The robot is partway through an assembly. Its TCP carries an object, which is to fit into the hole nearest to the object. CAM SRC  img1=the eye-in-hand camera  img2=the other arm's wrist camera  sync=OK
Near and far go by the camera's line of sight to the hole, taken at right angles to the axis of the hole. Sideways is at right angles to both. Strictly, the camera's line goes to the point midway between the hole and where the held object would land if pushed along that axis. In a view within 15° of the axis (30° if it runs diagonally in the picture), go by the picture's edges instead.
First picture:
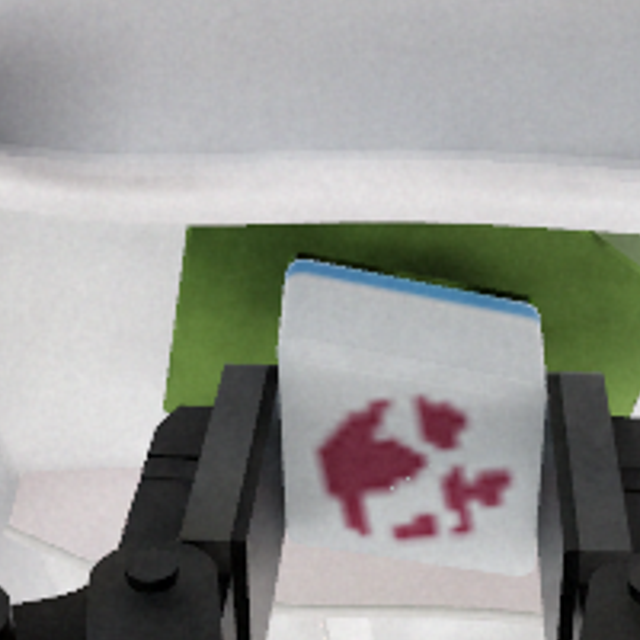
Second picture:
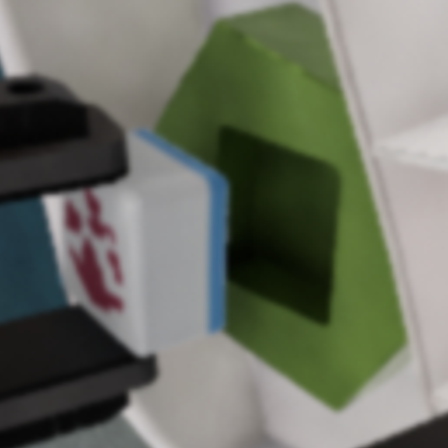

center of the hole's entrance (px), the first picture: (411, 359)
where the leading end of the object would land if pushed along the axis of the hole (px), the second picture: (233, 206)
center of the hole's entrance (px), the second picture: (269, 224)
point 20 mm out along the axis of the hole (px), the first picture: (407, 473)
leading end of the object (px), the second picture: (184, 226)
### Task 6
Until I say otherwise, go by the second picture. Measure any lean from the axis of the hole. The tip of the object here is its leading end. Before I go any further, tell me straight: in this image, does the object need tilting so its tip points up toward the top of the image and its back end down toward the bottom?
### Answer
Yes
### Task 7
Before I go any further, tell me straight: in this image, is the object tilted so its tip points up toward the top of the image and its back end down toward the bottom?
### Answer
No
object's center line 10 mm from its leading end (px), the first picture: (412, 423)
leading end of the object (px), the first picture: (412, 373)
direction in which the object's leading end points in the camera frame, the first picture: [0.00, -0.62, 0.79]
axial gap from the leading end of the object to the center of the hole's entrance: 12.0 mm
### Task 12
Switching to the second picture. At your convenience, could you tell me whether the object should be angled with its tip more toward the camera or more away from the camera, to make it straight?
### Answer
Away
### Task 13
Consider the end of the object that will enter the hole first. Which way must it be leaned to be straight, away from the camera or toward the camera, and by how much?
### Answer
Away from the camera, 7°
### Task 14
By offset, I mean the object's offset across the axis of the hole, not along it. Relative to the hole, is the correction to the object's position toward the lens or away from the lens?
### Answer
Toward the lens
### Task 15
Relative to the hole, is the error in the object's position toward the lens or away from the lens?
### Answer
Away from the lens
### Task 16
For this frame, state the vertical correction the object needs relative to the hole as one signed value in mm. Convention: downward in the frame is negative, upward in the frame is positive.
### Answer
-5.3 mm
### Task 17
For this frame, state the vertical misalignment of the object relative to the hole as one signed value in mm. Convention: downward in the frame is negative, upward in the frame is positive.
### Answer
+5.3 mm
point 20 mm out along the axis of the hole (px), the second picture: (186, 259)
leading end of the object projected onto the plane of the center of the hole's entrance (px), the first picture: (415, 306)
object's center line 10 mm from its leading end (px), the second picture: (137, 238)
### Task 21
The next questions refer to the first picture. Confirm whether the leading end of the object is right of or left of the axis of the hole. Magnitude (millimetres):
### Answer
0.2 mm right
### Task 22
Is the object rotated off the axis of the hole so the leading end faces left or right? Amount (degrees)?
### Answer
1° left
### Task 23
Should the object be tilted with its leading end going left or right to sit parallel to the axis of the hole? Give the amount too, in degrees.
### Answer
1° right
